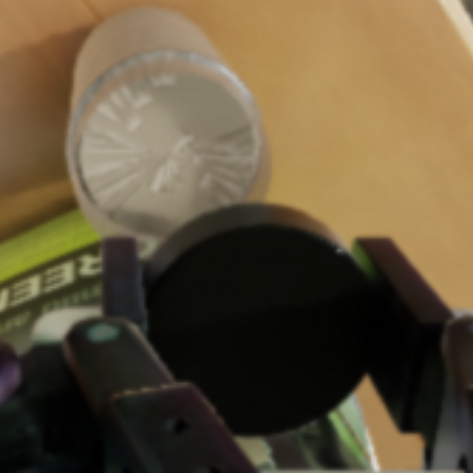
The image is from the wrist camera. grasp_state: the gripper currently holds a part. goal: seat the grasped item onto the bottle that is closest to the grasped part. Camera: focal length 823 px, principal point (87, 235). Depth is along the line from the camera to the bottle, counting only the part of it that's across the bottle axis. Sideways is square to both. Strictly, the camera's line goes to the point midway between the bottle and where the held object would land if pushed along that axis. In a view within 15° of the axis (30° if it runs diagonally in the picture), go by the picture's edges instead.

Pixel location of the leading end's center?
(247, 308)
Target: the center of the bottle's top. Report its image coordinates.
(167, 154)
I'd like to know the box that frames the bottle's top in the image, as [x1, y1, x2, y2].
[80, 67, 254, 235]
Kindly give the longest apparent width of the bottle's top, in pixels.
175 px
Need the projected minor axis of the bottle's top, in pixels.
165 px
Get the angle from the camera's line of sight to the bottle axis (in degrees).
18 degrees
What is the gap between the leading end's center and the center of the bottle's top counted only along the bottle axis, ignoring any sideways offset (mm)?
22.1 mm
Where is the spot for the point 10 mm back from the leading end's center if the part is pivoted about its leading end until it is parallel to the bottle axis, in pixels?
(256, 333)
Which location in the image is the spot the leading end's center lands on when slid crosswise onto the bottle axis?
(176, 189)
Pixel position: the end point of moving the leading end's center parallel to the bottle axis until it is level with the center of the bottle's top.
(230, 262)
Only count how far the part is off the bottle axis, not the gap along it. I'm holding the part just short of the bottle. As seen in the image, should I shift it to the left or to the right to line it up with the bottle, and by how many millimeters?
To the left, 5.6 mm
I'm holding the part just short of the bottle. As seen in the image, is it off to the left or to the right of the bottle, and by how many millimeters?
To the right, 5.6 mm
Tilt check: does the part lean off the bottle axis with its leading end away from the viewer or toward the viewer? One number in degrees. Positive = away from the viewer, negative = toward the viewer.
0
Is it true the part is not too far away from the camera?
No
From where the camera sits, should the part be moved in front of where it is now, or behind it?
in front
